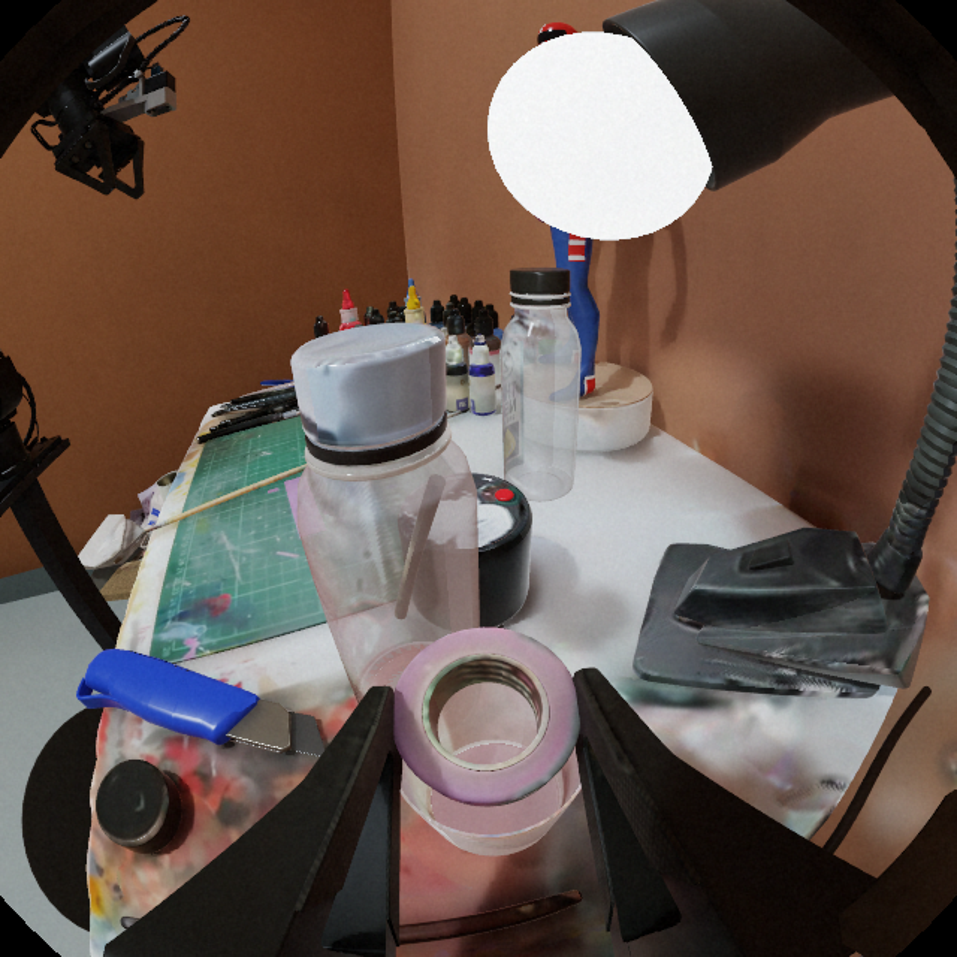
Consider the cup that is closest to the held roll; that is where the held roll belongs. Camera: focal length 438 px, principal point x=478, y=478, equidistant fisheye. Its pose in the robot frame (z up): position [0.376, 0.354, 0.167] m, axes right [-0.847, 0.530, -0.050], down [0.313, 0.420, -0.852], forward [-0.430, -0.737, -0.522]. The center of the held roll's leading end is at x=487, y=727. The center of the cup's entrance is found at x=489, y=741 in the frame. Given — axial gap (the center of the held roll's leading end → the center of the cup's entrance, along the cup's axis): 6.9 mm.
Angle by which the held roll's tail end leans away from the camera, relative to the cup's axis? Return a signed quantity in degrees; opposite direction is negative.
-13
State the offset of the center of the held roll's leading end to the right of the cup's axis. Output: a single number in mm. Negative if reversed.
-0.4
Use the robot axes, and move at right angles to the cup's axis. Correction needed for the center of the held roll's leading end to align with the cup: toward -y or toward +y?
+y
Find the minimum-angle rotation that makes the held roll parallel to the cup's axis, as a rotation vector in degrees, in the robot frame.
[11, -6, 0]
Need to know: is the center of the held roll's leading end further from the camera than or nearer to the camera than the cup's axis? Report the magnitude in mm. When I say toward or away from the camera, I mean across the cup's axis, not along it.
further, 1.2 mm
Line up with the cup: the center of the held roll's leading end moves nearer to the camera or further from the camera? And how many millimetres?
nearer, 1.2 mm
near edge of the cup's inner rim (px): x=497, y=835
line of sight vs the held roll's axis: 13 degrees
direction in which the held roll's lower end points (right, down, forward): [0.04, 0.71, 0.70]
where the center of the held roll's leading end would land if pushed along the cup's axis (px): x=488, y=737
